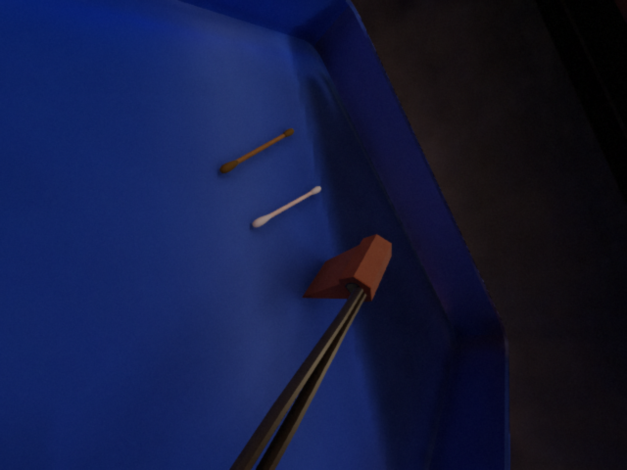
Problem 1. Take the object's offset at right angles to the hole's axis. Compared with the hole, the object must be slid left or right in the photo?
Left

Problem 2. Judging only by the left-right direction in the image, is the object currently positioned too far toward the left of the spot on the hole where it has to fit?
No

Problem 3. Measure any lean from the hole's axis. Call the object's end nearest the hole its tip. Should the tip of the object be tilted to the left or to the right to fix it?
The tip should be tilted to the left.

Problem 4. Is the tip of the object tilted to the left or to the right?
The tip is tilted to the right.

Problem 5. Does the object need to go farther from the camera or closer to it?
Farther from the camera, by 5.5 mm.

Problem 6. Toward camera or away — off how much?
5.5 mm toward the camera.
